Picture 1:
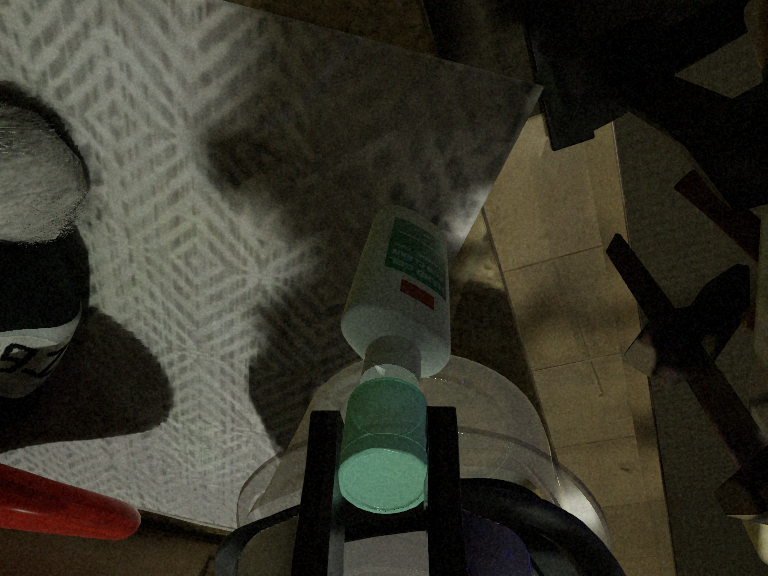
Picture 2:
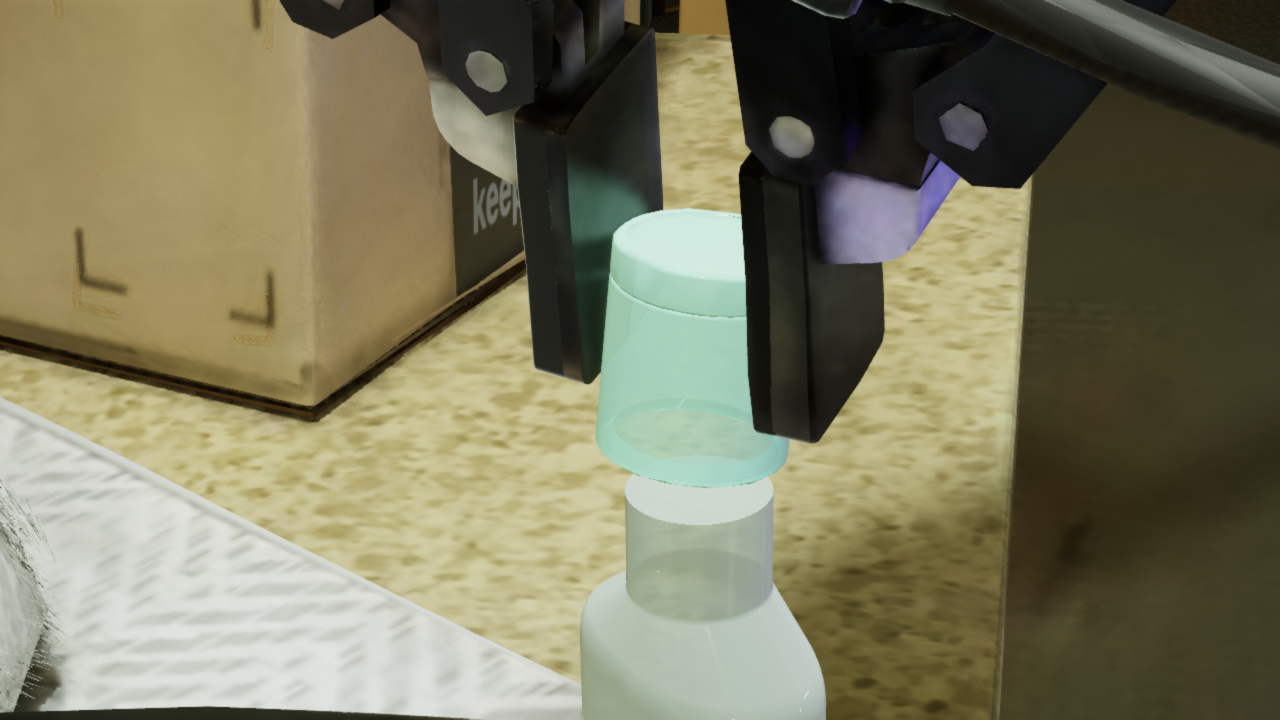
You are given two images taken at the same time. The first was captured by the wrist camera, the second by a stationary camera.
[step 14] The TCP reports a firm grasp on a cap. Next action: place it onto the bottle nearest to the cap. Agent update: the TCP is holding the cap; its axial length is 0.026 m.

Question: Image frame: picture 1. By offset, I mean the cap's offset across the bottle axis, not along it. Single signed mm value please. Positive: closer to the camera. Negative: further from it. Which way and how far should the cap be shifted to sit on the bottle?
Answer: 1.8
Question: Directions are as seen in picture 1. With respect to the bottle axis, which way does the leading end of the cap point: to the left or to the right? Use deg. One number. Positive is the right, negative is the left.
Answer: -3
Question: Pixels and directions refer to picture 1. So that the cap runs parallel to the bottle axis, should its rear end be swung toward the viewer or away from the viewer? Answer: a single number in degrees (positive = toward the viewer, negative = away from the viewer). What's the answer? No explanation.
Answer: -5
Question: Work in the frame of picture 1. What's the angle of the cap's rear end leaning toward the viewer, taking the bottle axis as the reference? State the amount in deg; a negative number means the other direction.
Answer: 5
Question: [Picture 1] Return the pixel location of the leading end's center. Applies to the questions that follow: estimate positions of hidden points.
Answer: (387, 407)
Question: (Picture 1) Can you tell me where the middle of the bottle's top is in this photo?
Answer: (389, 387)
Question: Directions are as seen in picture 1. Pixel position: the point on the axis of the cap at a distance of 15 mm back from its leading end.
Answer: (385, 448)
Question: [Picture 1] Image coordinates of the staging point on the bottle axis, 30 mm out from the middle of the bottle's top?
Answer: (378, 477)
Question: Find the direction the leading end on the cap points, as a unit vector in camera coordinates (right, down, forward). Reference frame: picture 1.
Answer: [0.03, -0.46, 0.89]
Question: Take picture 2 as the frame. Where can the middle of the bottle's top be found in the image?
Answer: (699, 489)
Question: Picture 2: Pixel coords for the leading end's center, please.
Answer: (691, 447)
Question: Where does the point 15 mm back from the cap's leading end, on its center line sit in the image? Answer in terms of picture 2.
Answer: (703, 327)
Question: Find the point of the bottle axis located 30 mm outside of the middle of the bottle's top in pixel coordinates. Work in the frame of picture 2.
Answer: (697, 254)
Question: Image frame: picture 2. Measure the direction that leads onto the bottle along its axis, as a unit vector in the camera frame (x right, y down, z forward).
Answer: [0.02, 0.91, 0.42]
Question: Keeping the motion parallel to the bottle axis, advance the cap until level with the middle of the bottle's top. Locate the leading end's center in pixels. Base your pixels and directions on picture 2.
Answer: (691, 495)
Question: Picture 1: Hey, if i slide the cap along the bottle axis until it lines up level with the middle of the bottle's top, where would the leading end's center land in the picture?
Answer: (389, 391)
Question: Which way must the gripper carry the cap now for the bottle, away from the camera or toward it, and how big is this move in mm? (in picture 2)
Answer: Away from the camera, 1.6 mm.
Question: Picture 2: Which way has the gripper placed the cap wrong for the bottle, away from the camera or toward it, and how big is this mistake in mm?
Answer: Toward the camera, 1.6 mm.
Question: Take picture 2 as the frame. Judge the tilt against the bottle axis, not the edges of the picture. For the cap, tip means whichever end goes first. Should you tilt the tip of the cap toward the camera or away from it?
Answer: away
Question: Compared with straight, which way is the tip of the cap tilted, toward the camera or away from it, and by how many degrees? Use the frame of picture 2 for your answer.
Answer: Toward the camera, 3°
